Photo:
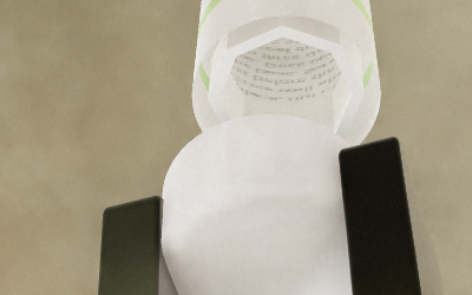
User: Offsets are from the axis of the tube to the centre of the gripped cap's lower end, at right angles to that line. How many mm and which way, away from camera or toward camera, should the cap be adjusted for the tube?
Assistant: 5.5 mm toward the camera.

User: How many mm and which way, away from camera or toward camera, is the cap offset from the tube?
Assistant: 5.5 mm away from the camera.

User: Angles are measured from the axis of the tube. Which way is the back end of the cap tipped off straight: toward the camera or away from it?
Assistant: The back end is tipped away from the camera.

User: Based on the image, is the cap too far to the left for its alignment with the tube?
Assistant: Yes

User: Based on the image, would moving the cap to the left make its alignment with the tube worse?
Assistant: Yes

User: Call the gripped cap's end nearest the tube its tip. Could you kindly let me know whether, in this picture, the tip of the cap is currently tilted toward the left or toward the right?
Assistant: The tip is tilted toward the left.

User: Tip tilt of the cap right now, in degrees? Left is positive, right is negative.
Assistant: +2°

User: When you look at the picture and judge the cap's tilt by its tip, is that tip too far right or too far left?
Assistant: The tip is too far left.
